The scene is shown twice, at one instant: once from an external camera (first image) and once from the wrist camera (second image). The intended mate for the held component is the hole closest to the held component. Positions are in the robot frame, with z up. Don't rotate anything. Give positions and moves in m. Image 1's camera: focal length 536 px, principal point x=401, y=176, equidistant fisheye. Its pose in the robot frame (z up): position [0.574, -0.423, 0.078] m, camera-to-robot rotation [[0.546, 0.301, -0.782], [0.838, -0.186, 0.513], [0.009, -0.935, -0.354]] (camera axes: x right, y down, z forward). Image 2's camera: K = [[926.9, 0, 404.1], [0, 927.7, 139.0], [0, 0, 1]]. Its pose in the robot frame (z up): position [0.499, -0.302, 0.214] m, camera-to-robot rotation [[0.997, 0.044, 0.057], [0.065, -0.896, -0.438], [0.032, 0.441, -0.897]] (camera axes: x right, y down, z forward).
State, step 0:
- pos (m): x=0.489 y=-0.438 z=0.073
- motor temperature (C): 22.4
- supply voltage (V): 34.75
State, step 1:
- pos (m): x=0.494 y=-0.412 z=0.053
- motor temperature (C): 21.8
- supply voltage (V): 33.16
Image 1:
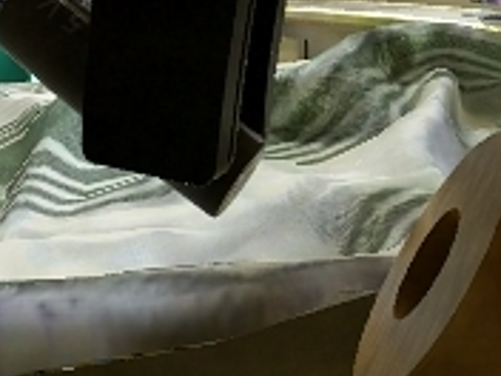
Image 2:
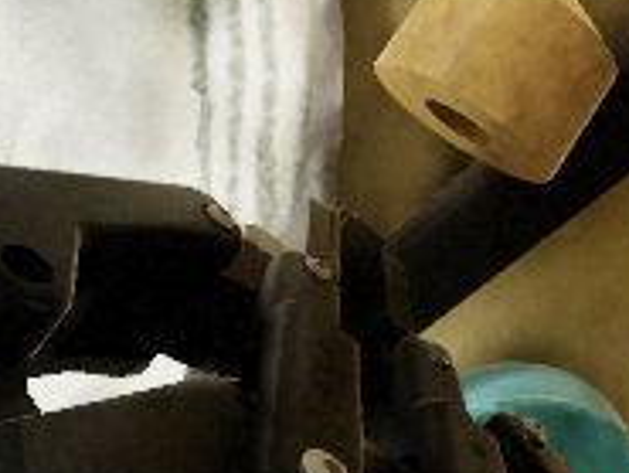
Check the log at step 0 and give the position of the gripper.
x=0.489 y=-0.438 z=0.073
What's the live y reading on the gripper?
-0.412 m
